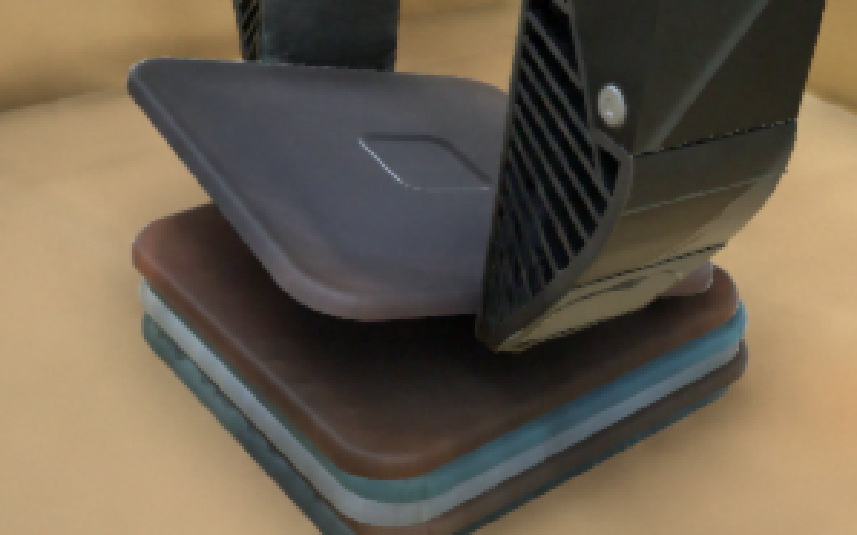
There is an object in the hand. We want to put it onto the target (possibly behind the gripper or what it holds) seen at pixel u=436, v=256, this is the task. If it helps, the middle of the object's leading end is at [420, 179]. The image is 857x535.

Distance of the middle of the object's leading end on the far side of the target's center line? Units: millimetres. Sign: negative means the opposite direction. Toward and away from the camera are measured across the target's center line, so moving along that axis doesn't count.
+3.7

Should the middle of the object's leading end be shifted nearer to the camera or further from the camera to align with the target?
nearer

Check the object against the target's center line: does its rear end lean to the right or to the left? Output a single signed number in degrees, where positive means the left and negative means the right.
-14

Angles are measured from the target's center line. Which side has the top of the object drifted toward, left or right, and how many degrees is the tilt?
Right, 14°

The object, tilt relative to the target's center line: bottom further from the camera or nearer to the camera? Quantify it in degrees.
4° nearer

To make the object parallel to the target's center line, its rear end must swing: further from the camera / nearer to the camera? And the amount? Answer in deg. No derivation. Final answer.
4° nearer

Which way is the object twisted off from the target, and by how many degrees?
Clockwise, 6°

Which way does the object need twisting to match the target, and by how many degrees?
Counterclockwise, 6°
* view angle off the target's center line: 58°
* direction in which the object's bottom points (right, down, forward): [-0.31, 0.90, 0.31]
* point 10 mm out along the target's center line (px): [438, 201]
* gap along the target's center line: 11.9 mm
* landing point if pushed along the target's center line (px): [418, 243]
